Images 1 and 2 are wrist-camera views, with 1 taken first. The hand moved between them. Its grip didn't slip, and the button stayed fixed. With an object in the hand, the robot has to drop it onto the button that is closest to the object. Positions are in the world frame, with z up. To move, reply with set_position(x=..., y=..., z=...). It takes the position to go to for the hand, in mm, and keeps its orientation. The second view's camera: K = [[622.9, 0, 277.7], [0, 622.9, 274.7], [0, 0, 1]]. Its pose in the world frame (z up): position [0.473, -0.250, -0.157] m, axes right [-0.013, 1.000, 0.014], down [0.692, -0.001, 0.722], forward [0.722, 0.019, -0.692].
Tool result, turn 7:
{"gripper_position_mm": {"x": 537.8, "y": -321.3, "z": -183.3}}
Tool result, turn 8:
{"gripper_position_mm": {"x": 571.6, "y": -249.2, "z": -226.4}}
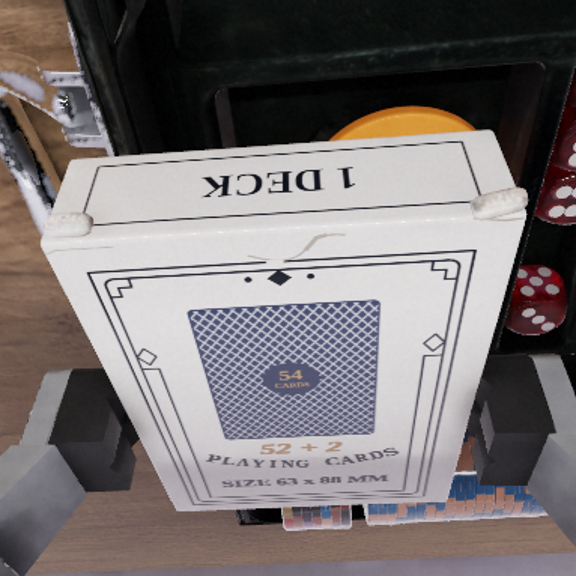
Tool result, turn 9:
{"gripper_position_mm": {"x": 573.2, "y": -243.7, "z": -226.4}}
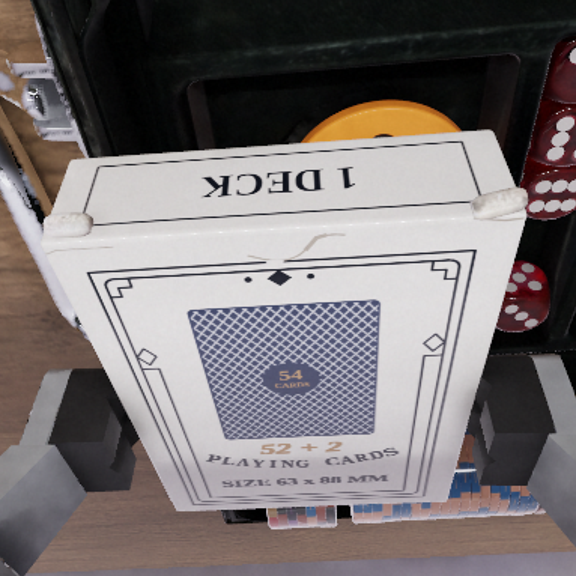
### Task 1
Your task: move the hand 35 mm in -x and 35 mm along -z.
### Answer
set_position(x=538.2, y=-243.7, z=-261.4)
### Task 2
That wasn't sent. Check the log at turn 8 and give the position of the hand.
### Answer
{"x": 571.6, "y": -249.2, "z": -226.4}
